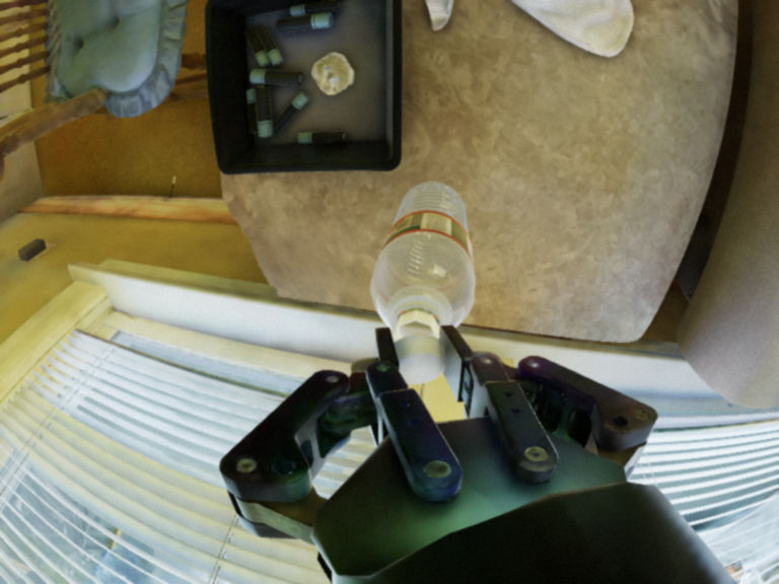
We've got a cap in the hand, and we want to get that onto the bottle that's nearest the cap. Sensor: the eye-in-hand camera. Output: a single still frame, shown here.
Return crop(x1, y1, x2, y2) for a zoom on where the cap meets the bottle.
crop(370, 290, 480, 400)
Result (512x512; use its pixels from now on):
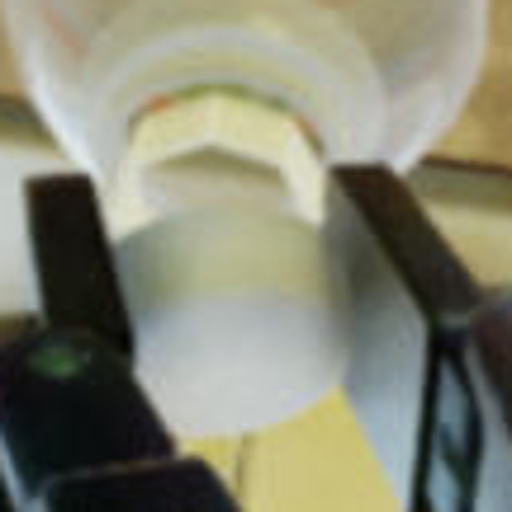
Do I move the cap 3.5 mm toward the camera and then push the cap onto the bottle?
No. Tilt the cap's tail end 14° left and 11° toward the camera, pivoting on its leading end. Then make that move, and push it straight on.
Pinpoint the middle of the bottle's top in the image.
[215, 218]
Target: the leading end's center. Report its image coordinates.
[211, 288]
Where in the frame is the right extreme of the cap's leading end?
[342, 280]
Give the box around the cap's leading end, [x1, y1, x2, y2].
[76, 203, 343, 362]
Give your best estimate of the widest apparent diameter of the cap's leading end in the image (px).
269 px
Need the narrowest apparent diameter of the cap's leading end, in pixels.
155 px
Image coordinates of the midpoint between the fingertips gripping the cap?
[204, 254]
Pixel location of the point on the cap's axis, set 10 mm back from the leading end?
[224, 366]
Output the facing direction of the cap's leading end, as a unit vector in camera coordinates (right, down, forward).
[-0.09, -0.69, 0.72]
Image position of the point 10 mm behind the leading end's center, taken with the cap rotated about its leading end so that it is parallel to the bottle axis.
[201, 354]
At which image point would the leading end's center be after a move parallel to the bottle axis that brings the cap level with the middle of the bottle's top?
[217, 244]
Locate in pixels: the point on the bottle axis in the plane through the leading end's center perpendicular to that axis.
[208, 262]
